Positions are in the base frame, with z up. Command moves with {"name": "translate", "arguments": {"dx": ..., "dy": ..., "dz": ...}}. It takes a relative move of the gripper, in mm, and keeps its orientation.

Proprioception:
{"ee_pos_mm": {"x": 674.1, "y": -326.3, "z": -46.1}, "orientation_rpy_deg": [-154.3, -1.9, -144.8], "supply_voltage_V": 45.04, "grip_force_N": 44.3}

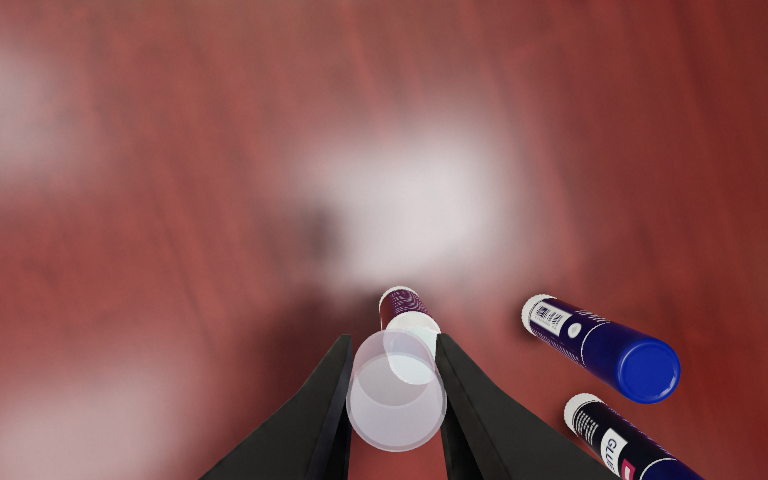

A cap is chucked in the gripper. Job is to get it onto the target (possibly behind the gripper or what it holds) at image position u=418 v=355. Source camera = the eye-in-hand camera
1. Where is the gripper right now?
{"x": 674.1, "y": -326.3, "z": -46.1}
